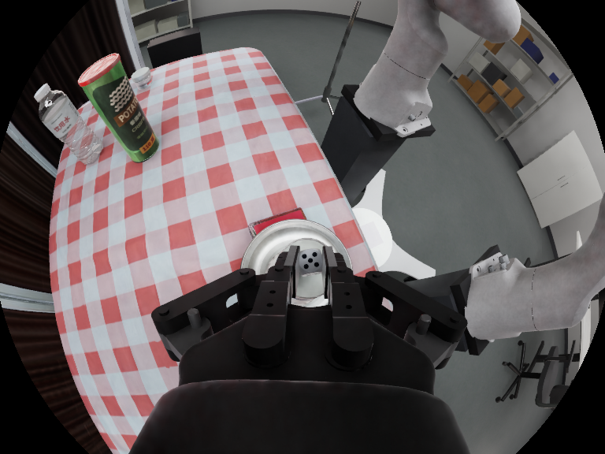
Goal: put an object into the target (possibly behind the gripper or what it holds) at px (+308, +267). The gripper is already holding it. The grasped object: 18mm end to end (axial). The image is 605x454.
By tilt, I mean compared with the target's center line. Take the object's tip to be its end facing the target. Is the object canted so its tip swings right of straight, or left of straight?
Right
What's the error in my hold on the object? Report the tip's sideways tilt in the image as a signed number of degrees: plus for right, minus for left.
12°
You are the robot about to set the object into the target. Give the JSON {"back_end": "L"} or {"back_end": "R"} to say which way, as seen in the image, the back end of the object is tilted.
{"back_end": "L"}
